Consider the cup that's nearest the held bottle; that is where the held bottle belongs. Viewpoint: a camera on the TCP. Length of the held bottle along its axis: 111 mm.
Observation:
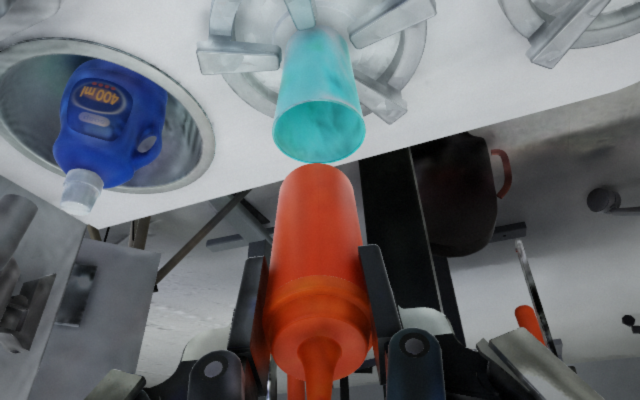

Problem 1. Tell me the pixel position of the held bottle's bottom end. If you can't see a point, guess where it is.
(316, 195)

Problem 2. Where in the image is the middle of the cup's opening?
(319, 134)

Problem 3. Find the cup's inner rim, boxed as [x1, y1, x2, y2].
[274, 100, 363, 162]

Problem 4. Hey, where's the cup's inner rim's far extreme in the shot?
(319, 163)

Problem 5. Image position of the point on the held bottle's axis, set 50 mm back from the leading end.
(318, 260)

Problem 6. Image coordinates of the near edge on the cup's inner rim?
(318, 100)

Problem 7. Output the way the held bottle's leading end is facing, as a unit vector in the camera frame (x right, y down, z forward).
[-0.02, -0.49, 0.87]

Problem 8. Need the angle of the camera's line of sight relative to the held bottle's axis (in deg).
29°

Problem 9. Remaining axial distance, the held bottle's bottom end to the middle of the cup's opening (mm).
35 mm

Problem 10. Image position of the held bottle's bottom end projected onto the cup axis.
(320, 189)

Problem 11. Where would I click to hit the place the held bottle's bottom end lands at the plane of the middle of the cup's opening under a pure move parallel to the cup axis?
(315, 141)

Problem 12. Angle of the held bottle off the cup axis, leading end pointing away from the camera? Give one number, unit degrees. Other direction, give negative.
26

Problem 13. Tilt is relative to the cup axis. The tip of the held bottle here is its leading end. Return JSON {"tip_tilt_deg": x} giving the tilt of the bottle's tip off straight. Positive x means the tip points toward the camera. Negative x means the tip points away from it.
{"tip_tilt_deg": -26}

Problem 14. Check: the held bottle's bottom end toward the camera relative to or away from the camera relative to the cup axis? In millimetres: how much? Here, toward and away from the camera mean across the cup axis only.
Away, 5 mm

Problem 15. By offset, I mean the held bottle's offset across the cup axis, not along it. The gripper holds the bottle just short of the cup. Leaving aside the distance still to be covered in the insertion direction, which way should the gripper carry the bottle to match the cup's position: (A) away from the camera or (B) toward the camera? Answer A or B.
B

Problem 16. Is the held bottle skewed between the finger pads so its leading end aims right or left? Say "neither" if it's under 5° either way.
neither
